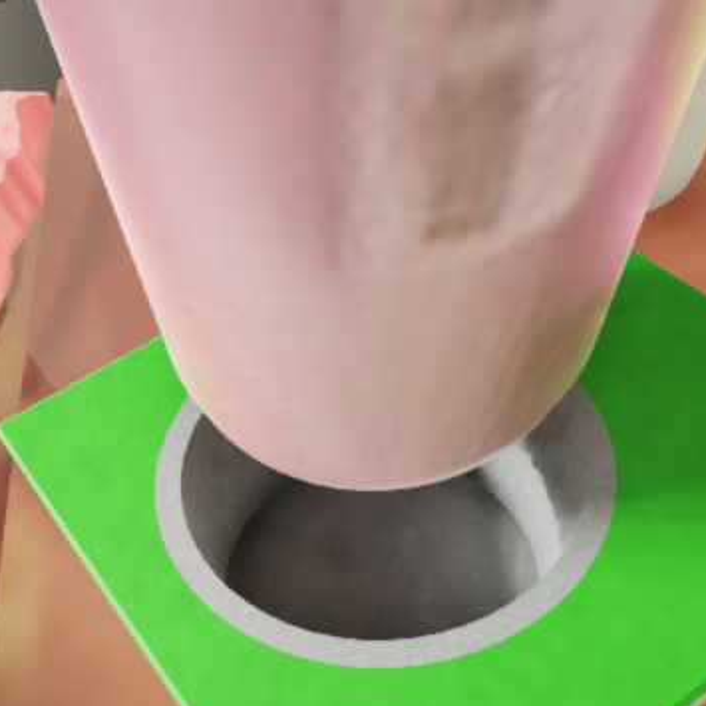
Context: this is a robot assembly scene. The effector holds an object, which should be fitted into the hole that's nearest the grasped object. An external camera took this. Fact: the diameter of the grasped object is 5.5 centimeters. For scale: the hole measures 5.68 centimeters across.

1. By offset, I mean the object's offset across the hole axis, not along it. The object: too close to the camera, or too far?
Too far
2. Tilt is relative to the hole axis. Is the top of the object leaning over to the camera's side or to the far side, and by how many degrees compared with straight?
To the camera's side, 11 degrees.
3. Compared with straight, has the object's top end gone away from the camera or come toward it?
Toward
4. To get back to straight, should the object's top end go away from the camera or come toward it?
Away
